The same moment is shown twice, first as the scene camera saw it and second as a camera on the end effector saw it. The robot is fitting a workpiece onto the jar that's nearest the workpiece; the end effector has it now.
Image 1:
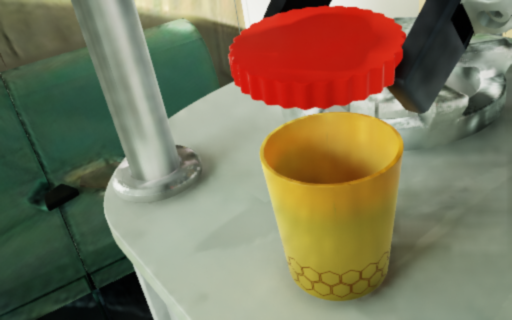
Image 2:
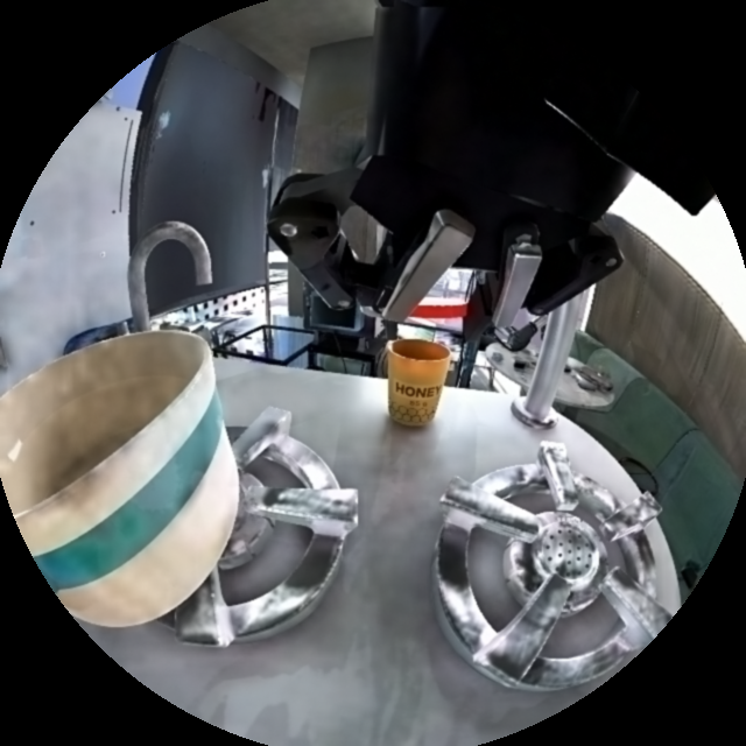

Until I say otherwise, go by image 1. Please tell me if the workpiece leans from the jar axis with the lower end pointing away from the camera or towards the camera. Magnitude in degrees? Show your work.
If it were straight, the workpiece would be seen about 69° from end-on
It's seen about 62° from end-on
Its top leans 69 - 62 = 7° towards the camera, so its lower end points away from the camera
Final answer: Away, 7 deg

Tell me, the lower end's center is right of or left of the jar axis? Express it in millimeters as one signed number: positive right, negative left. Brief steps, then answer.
Lower end at (316, 63), jar at (329, 144)
Gap along the axis ≈ 26.2 mm
Pushed straight on, it lands at (322, 140)
Its miss has a component of 6.6 px left
Scale that way ≈ 3.16 px/mm
Offset = 6.6 / 3.16 = 2.1 mm
Final answer: -2.1

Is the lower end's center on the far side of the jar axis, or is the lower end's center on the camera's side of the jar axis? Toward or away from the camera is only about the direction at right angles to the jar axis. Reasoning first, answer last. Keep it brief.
Image 1: lower end at (316, 63), jar at (329, 144)
Image 2: lower end at (429, 312), jar at (419, 348)
Let g be the gap along the axis, d the offset away from image 1's camera, and s the offset to the right in image 1
s ≈ -2.1 mm
In image 1 it looks 23.9 mm out along the axis: 0.86 g + 0.51 d = 23.9
In image 2 it looks 24.7 mm out along the axis: 0.94 g - 0.21 d - 0.26 s = 24.7
Solving: g = 26.3 mm, d = 2.6 mm
Final answer: Far side

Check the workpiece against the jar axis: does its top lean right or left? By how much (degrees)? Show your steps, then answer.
Lower end at (316, 63)
10 mm back along its center line: (314, 31)
If it were straight, that would be at (313, 30)
The difference has a component of 0.8 px right
At about 3.58 px/mm, that's 0.8 / 3.58 = 0.2 mm
Its top leans asin(0.2 / 10) = 1° that way, so its lower end points left
Final answer: Right, 1 deg
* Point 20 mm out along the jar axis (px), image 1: (325, 86)
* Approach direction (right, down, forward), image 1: [0.14, 0.84, 0.52]
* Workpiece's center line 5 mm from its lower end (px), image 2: (429, 304)
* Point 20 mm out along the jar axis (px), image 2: (423, 320)
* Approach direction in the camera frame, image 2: [-0.05, 0.90, 0.43]
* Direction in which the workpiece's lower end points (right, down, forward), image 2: [0.03, 0.93, 0.37]
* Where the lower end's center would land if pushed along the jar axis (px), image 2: (424, 349)
